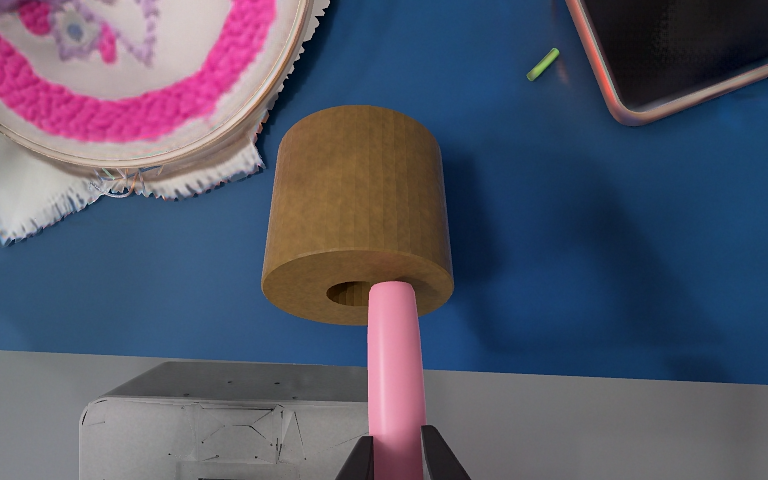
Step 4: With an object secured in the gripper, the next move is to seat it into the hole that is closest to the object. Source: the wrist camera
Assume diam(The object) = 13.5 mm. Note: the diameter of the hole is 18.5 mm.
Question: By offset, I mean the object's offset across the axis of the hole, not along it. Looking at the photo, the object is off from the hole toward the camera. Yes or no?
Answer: Yes
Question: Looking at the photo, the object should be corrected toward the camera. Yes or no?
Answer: No
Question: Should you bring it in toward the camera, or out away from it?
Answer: Out away from it
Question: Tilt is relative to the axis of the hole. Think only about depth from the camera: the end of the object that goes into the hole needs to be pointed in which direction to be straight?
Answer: Away from the camera
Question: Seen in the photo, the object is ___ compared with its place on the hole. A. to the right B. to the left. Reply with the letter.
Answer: A
